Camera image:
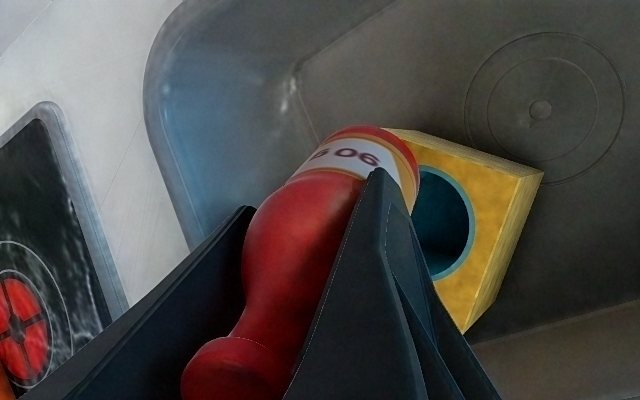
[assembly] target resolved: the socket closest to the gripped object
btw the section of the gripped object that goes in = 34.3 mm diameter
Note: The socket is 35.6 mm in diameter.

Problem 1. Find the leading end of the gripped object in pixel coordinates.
(365, 176)
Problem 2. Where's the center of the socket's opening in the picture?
(415, 223)
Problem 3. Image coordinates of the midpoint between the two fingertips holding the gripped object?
(312, 196)
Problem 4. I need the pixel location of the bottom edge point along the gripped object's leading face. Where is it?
(381, 224)
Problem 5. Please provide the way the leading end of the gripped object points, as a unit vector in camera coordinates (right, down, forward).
[0.28, -0.38, 0.88]
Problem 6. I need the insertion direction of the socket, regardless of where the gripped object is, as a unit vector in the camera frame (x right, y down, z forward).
[0.51, -0.08, 0.86]
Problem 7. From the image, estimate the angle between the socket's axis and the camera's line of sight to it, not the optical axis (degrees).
21.8
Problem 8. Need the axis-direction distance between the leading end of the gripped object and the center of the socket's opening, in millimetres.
15.5
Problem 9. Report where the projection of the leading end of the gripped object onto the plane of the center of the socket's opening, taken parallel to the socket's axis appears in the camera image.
(385, 174)
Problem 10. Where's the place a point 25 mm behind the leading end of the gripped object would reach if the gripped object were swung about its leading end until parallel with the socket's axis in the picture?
(326, 180)
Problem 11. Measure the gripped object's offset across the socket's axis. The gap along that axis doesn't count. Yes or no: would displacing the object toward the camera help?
Yes
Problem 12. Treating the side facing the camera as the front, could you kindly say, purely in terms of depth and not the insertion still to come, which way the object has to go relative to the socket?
Toward the front
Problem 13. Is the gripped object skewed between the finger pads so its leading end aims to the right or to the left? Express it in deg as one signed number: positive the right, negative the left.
+0.3
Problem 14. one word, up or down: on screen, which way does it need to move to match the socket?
down
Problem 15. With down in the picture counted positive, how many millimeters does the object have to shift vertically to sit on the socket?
18.3 mm
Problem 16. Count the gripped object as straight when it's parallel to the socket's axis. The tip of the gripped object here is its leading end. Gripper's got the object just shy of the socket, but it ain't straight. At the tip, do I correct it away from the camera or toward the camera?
Toward
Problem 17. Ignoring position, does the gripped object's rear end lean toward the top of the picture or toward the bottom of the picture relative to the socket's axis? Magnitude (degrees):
19.9° down
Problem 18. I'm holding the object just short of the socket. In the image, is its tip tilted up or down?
Up
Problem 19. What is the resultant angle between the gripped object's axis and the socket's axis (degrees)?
21.8
